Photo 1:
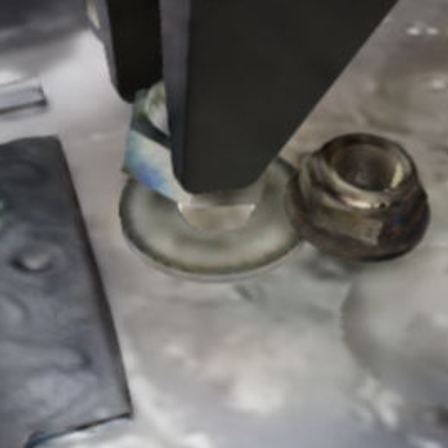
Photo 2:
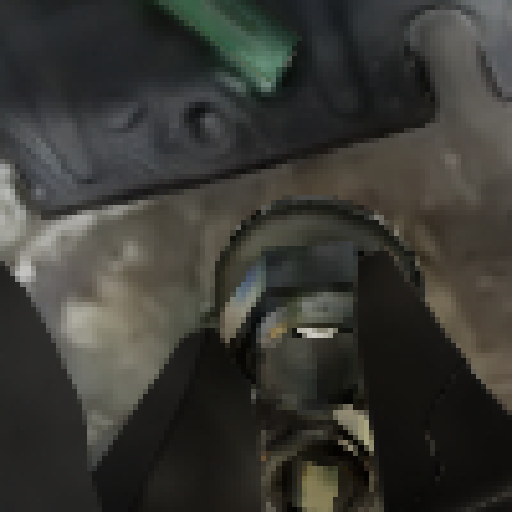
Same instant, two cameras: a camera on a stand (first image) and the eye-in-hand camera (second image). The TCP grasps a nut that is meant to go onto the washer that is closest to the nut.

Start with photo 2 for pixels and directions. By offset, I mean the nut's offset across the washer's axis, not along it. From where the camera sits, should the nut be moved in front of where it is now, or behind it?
behind
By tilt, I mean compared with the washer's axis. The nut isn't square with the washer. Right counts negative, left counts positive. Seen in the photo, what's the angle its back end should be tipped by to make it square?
16°
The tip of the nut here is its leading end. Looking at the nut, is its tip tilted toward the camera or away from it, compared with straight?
toward
